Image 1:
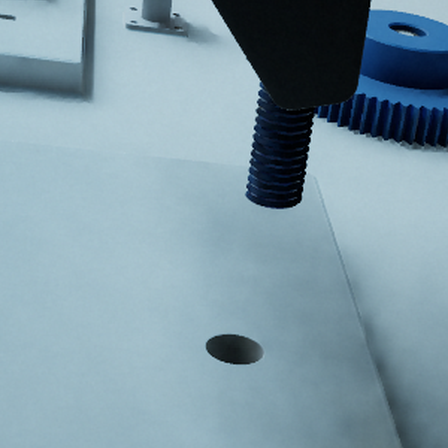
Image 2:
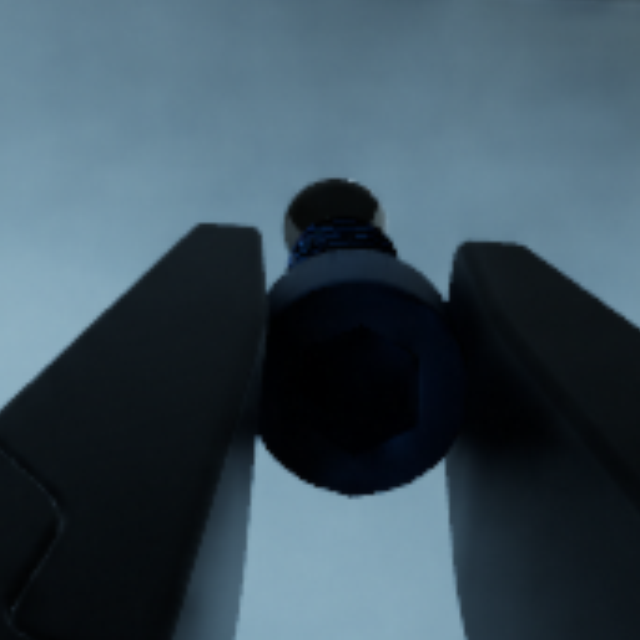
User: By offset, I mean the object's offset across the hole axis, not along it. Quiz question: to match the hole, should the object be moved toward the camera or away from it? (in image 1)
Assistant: Toward it
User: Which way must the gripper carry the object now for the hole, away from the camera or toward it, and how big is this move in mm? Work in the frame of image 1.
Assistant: Toward the camera, 1 mm.
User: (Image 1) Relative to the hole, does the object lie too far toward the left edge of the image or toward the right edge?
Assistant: It lies too far toward the right edge.
